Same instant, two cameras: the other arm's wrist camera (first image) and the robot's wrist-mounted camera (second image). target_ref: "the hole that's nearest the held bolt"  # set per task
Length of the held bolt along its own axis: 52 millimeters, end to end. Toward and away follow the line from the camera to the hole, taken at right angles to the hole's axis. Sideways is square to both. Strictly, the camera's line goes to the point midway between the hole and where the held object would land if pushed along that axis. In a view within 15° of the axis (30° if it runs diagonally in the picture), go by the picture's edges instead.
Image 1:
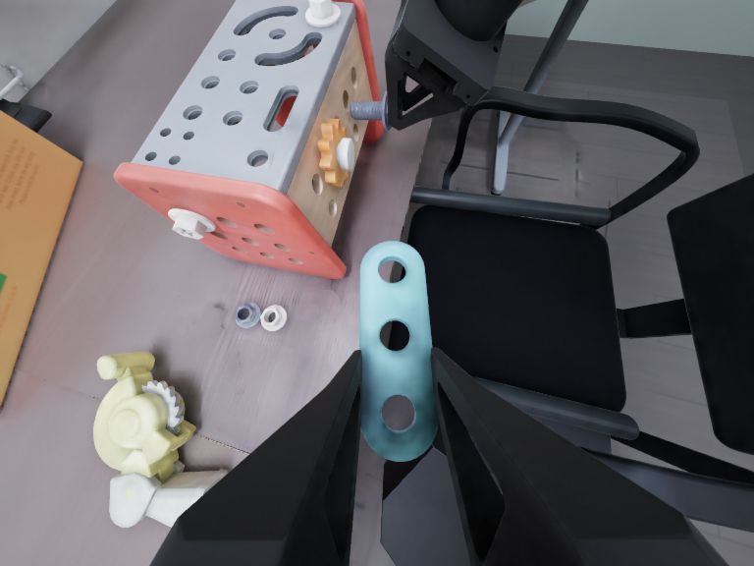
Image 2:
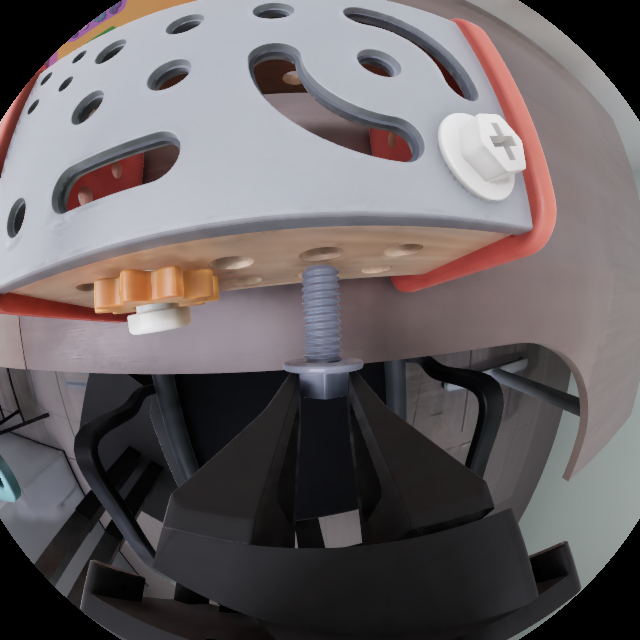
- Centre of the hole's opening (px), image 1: [346, 101]
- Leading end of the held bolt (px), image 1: [352, 110]
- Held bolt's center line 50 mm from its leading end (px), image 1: [397, 110]
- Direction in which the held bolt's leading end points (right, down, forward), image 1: [-0.94, -0.21, 0.28]
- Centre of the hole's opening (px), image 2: [321, 254]
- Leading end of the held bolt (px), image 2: [321, 268]
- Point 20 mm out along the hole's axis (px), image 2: [327, 305]
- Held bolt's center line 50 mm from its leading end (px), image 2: [324, 388]
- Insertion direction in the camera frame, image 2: [-0.11, -0.99, 0.04]
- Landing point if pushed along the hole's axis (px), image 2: [320, 260]
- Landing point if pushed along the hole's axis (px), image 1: [349, 110]

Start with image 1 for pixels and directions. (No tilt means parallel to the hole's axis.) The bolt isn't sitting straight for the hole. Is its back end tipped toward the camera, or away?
Toward

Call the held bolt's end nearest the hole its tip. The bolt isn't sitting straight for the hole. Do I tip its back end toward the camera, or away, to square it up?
Away

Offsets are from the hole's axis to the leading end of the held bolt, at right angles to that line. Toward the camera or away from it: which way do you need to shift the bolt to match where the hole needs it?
Toward

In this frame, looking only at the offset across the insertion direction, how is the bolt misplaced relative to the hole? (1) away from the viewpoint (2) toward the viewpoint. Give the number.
1

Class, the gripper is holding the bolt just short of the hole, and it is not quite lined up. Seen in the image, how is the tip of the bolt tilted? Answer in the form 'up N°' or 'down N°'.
up 3°

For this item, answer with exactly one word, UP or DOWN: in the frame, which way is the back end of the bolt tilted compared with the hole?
DOWN
